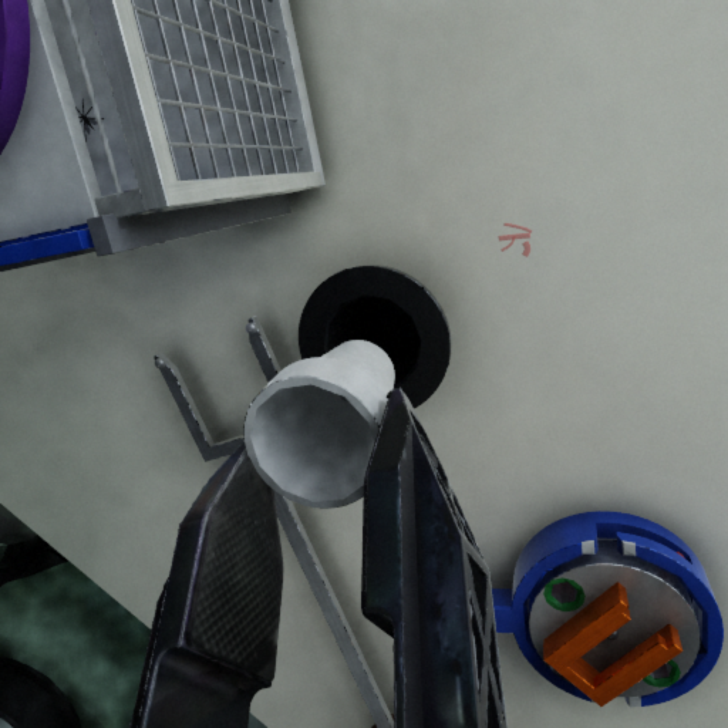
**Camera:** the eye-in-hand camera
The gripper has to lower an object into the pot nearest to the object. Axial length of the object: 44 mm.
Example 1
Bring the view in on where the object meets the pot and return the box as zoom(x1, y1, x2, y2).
zoom(210, 200, 470, 460)
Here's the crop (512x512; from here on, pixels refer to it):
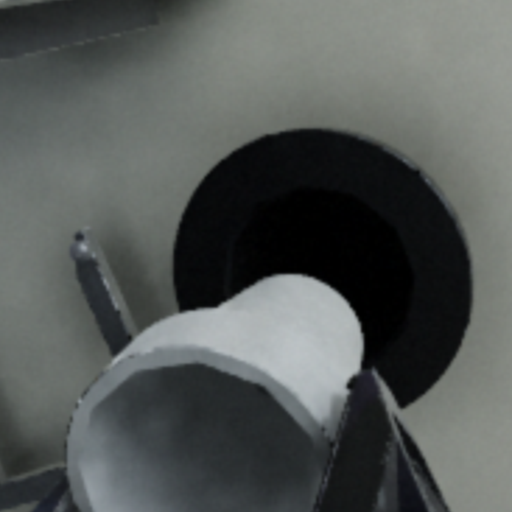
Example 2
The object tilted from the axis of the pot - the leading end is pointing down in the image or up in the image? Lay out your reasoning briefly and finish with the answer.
Leading end at [295, 339]
30 mm back along its center line: [235, 428]
If it were straight, that would be at [228, 417]
The difference has a component of 10.6 px down in the image
At about 7.52 px/mm, that's 10.6 / 7.52 = 1.4 mm
Its back end leans asin(1.4 / 30) = 3° that way, so its leading end points up in the image
=> Up
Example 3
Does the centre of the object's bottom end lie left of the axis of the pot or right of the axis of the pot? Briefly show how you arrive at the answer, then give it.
Leading end at [295, 339], pot at [317, 283]
Gap along the axis ≈ 22.1 mm
Pushed straight in, it lands at [332, 296]
Its miss has a component of 15.8 px right
Scale that way ≈ 6.02 px/mm
Offset = 15.8 / 6.02 = 2.6 mm
=> Right
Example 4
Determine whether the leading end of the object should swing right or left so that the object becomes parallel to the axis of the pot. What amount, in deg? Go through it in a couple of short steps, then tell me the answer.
Leading end at [295, 339]
30 mm back along its center line: [235, 428]
If it were straight, that would be at [228, 417]
The difference has a component of 7.3 px right
At about 7.77 px/mm, that's 7.3 / 7.77 = 0.9 mm
Its back end leans asin(0.9 / 30) = 2° that way, so its leading end points left
=> Right, 2°
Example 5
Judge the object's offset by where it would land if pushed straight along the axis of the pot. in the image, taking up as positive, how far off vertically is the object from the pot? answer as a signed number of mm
-1.9 mm
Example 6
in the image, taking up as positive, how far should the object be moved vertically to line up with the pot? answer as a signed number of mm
+1.9 mm
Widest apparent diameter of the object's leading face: 141 px
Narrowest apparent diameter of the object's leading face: 126 px
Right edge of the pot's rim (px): [410, 291]
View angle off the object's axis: 26°
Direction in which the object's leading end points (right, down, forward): [0.24, -0.35, 0.91]
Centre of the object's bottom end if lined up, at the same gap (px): [277, 325]
